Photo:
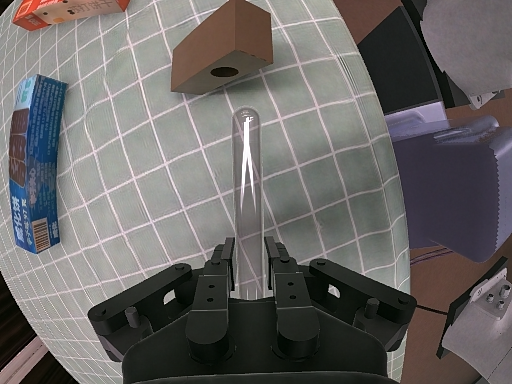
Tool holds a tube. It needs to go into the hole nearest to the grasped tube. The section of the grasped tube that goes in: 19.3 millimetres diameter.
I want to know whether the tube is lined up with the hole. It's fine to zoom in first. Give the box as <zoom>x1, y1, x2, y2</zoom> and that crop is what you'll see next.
<zoom>170, 40, 370, 240</zoom>
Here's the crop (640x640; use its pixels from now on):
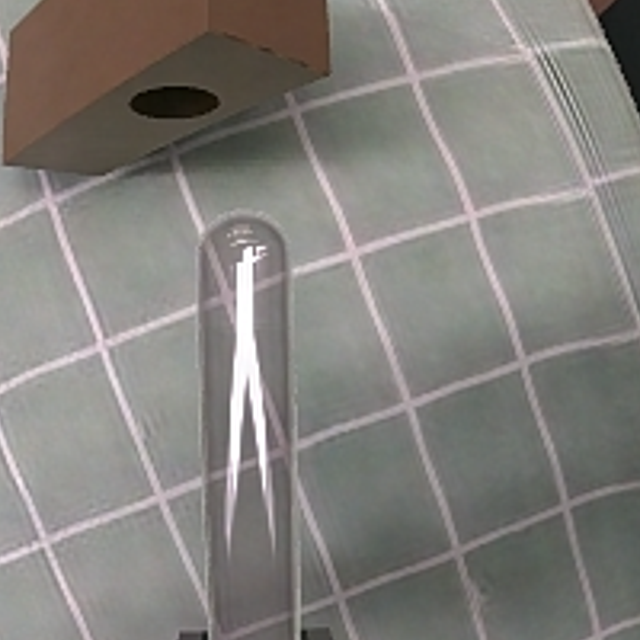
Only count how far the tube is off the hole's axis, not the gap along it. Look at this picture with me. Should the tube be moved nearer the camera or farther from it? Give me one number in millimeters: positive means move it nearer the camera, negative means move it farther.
-9.9 mm
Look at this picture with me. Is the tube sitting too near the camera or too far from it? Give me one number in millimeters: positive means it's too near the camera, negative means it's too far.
+9.9 mm
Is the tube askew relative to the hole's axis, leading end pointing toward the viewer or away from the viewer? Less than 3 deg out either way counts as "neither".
neither
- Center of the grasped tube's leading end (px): (242, 211)
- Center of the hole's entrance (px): (174, 103)
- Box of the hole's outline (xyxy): [129, 86, 219, 119]
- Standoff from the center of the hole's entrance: 28.3 mm
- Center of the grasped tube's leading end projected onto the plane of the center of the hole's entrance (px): (240, 84)
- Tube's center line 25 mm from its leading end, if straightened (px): (245, 332)
